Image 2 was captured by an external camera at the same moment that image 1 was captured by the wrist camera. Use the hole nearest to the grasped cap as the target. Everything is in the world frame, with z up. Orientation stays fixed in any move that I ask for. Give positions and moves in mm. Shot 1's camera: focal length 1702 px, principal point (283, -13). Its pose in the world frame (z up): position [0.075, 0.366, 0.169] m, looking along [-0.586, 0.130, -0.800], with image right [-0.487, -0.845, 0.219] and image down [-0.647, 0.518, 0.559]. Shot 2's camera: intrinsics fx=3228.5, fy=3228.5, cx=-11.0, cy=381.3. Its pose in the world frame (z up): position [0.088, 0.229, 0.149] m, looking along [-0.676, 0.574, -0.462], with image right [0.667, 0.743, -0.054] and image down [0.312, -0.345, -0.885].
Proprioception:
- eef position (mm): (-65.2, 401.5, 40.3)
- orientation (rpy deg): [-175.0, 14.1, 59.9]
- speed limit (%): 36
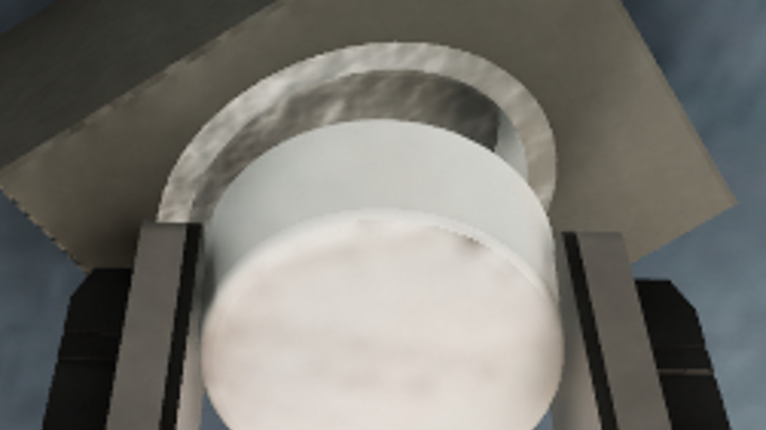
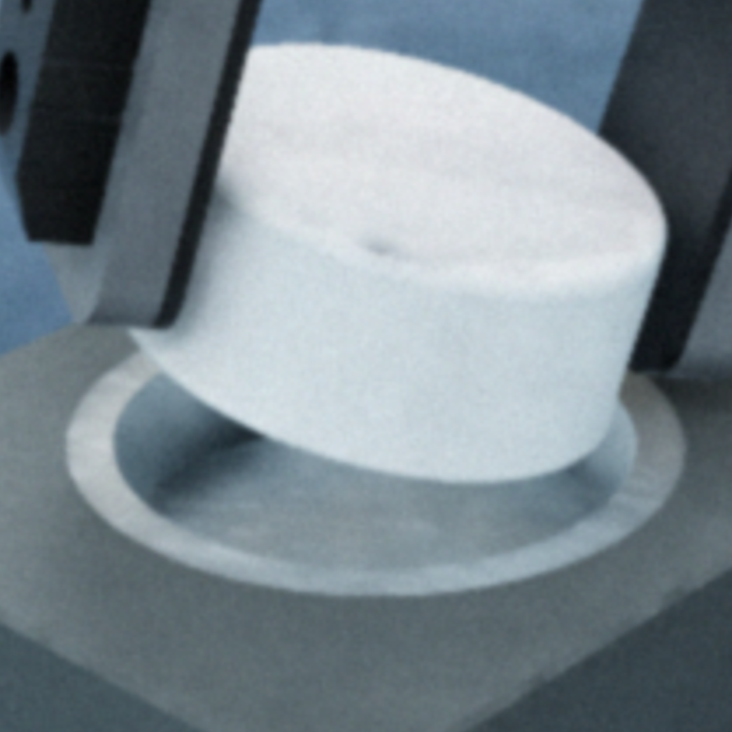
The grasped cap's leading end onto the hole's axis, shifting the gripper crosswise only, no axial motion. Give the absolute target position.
(-63.5, 400.8, 40.3)
